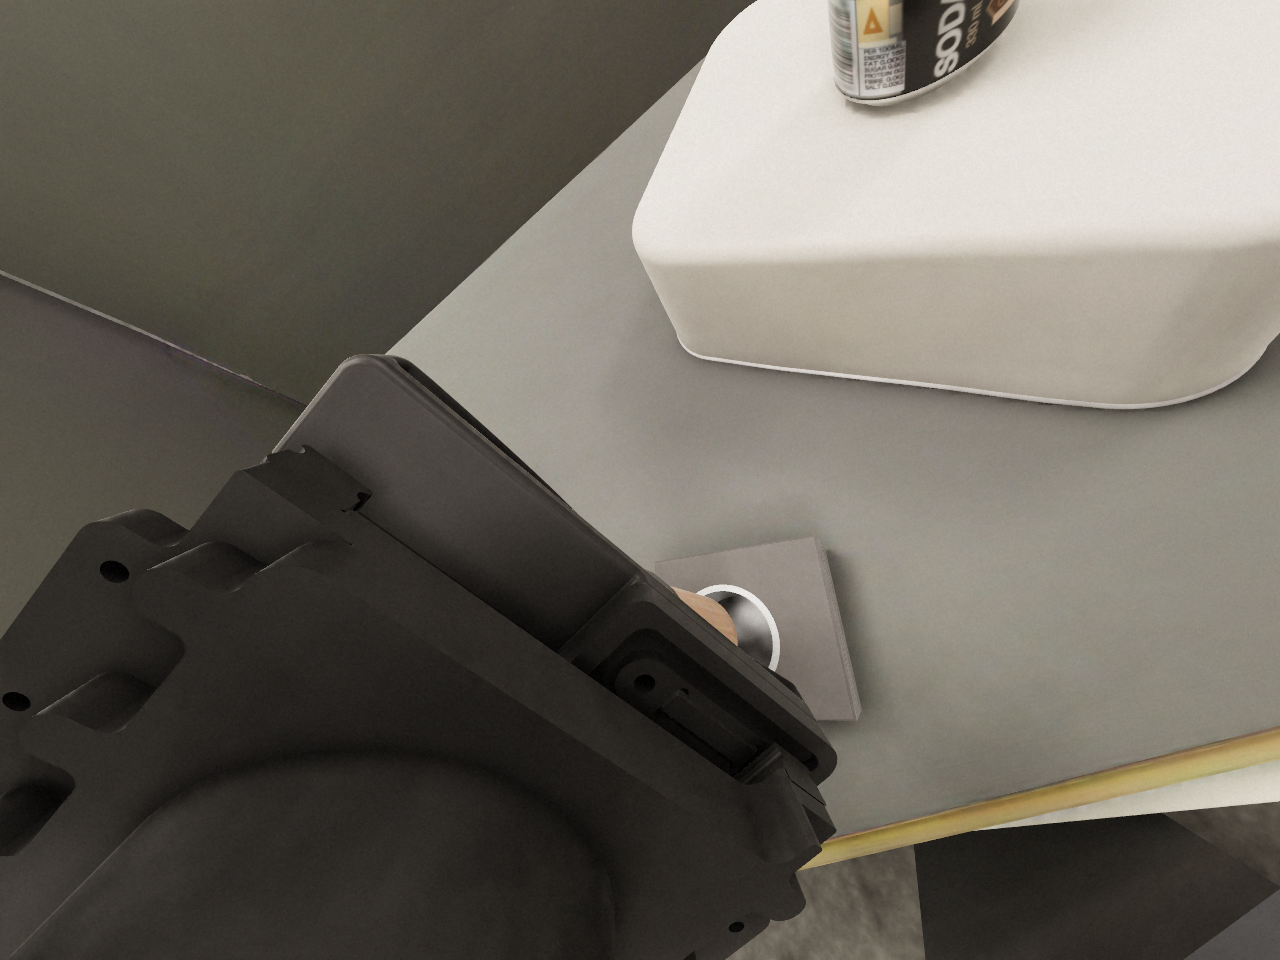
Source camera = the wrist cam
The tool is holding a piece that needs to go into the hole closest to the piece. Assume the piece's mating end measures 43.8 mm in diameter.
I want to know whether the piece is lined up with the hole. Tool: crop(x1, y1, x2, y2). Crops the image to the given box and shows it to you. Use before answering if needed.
crop(570, 520, 840, 790)
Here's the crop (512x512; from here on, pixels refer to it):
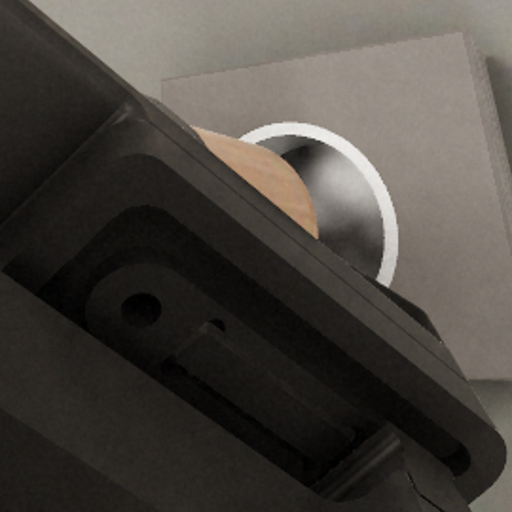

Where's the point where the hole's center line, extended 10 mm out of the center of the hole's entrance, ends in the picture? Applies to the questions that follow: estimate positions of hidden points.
(278, 227)

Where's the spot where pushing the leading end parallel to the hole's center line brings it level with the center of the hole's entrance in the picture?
(238, 227)

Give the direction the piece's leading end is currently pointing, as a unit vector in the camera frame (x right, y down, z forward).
[0.50, 0.33, 0.80]

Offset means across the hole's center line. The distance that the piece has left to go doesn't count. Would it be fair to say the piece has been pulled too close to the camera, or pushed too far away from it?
pushed

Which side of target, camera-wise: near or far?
Far.

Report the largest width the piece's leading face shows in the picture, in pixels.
179 px

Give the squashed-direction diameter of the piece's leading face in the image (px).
154 px

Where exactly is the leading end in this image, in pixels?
(236, 227)

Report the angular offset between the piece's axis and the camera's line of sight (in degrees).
23 degrees

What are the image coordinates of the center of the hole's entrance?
(291, 228)

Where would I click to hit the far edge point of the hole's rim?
(208, 226)

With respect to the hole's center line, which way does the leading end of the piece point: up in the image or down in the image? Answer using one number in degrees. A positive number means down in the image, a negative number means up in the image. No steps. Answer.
+1

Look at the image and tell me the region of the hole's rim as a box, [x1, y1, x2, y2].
[208, 134, 383, 329]
